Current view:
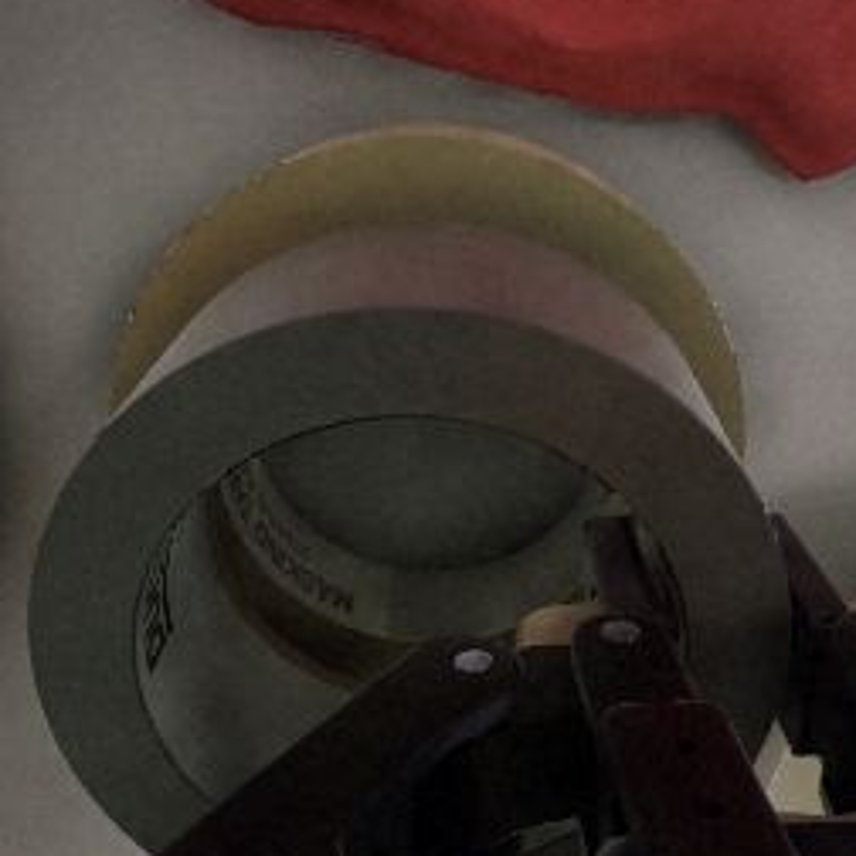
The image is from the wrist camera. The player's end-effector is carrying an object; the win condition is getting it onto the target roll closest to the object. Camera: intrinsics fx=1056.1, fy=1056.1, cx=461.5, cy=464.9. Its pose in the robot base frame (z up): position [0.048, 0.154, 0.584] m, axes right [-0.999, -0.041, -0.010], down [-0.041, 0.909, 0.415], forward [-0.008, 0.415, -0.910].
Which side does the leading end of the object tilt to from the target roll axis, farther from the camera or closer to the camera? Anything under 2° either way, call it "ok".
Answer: ok
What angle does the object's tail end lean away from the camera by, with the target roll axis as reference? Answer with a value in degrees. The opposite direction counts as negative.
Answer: 0
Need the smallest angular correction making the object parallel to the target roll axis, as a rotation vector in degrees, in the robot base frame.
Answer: [0, 1, 0]
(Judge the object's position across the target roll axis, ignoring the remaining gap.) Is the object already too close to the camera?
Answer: No
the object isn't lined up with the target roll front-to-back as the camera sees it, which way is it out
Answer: back, away from the camera
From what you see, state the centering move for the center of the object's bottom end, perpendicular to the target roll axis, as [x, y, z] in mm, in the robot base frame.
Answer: [0.0, -6.7, 0.0]
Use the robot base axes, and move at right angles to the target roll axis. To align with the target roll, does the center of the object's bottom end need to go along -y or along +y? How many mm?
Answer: -y, 6.7 mm
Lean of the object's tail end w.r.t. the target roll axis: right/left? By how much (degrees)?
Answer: Right, 1°
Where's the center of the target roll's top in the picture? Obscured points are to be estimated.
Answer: (427, 465)
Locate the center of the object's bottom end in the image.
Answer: (424, 513)
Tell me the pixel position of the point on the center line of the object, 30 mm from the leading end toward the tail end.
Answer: (419, 604)
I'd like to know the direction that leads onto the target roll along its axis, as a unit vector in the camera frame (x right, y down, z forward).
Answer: [0.01, -0.42, 0.91]
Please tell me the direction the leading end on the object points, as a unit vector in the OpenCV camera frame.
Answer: [0.00, -0.42, 0.91]
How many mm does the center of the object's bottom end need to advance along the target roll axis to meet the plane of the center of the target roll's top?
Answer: 5.8 mm
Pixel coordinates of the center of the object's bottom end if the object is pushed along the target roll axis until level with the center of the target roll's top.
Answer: (426, 498)
